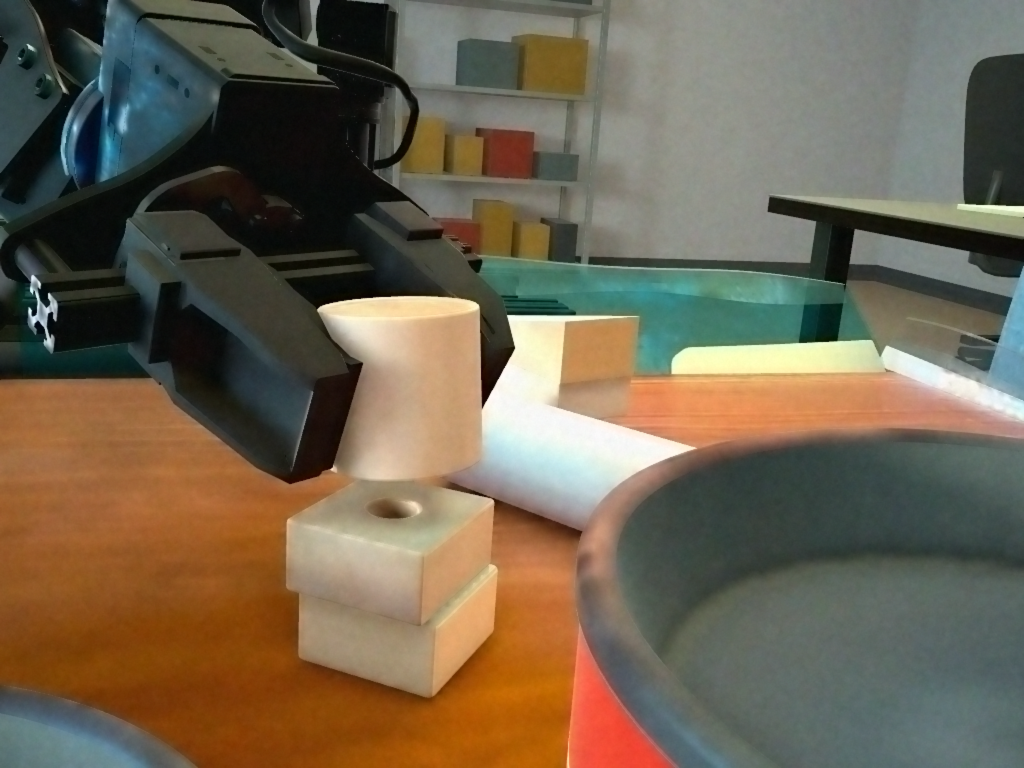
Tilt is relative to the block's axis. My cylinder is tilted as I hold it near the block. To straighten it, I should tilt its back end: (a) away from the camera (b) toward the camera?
b

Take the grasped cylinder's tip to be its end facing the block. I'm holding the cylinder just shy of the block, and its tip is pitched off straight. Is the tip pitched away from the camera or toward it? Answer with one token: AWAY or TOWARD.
TOWARD

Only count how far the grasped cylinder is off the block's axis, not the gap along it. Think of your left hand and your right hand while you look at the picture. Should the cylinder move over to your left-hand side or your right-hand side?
It should move over to the left-hand side.

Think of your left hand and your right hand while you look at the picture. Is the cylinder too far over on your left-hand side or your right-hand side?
It's too far over on the right-hand side.

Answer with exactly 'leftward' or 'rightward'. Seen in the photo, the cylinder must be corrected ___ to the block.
leftward

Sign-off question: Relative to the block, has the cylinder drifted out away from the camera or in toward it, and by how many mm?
In toward the camera, 1 mm

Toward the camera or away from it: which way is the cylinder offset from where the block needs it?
Toward

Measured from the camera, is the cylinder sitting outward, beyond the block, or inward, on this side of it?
Inward

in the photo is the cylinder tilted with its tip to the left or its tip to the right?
right

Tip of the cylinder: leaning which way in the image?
Right
